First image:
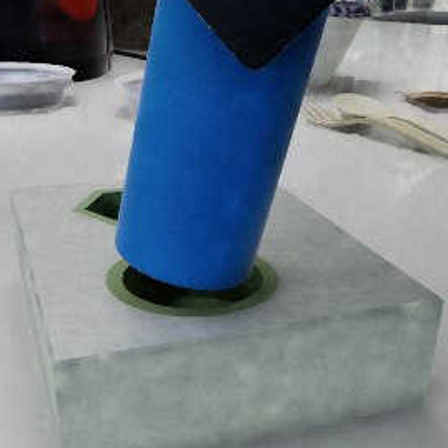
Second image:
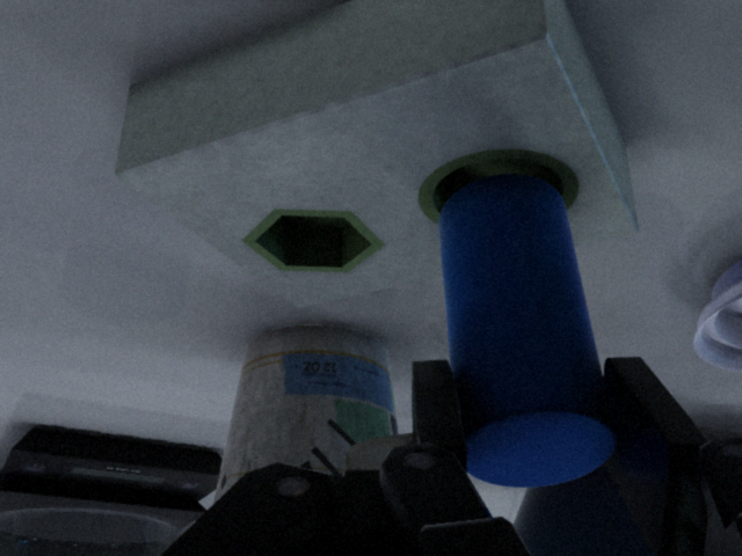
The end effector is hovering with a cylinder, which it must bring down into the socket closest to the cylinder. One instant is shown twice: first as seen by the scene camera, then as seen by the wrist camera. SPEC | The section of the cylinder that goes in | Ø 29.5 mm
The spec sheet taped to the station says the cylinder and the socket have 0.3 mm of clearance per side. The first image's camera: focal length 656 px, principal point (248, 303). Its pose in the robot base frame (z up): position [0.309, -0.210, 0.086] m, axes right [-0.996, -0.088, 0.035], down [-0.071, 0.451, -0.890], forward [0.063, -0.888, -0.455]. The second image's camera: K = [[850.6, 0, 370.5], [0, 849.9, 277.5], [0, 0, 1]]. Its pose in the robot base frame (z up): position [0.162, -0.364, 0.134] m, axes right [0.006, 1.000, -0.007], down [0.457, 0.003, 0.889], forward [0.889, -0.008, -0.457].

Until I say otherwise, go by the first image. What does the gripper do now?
Tilt the cylinder's rear end 13° left and 4° farther from the camera, pivoting on its leading end. Shift the cylinder 1.9 mm right and 0.5 mm farther from the camera. Then guide it straight in.
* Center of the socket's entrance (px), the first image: (193, 276)
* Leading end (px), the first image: (184, 254)
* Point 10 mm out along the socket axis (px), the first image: (193, 232)
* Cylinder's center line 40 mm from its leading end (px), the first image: (231, 61)
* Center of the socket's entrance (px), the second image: (497, 195)
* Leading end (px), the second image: (501, 219)
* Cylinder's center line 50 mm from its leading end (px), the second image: (531, 404)
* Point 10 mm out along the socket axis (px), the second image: (500, 233)
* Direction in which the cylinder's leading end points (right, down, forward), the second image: [-0.01, -0.76, 0.65]
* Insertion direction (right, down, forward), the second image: [0.01, -0.89, 0.46]
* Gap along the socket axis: 5.3 mm
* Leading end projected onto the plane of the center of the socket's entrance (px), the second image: (500, 199)
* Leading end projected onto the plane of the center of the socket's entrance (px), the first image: (184, 277)
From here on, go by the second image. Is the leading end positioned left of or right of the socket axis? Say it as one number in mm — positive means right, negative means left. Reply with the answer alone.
0.5
